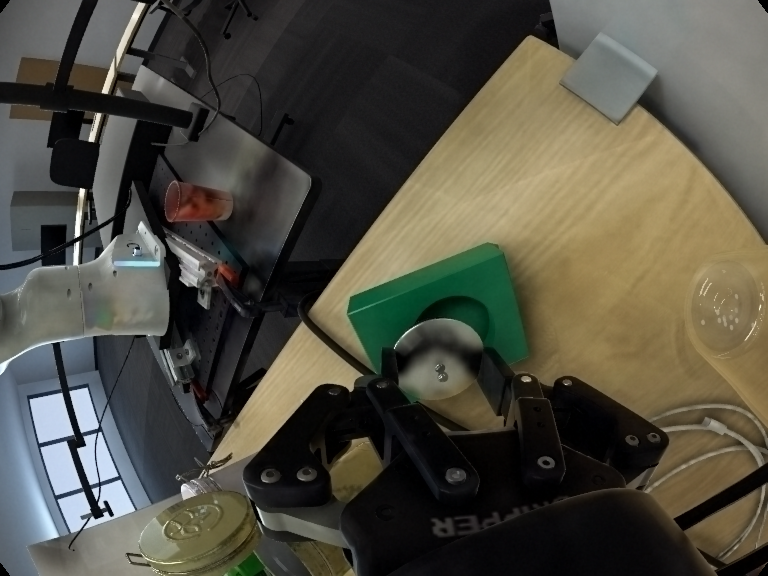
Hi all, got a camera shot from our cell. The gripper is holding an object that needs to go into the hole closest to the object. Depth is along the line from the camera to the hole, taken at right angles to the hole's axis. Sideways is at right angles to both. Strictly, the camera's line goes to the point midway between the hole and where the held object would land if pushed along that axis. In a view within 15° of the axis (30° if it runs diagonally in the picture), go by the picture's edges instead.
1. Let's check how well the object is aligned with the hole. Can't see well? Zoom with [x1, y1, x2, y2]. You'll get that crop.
[320, 150, 580, 410]
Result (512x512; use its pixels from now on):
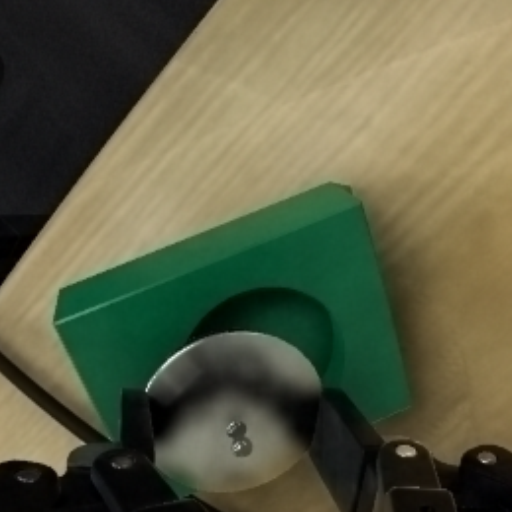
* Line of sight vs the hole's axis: 30°
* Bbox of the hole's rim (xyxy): [180, 287, 345, 438]
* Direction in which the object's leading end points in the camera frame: [-0.02, -0.32, 0.95]
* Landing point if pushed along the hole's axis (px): (215, 363)
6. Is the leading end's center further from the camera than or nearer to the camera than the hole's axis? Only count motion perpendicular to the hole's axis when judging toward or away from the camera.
Nearer
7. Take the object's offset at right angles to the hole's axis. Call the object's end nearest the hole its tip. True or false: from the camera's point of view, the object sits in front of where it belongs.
True
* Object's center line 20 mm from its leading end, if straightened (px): (241, 443)
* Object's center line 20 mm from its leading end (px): (240, 443)
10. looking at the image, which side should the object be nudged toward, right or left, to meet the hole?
right
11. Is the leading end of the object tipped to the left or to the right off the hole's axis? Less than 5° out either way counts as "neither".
neither
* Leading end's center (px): (228, 403)
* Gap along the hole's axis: 25 mm
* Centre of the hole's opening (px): (264, 367)
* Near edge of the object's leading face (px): (198, 335)
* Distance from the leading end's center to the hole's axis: 16 mm
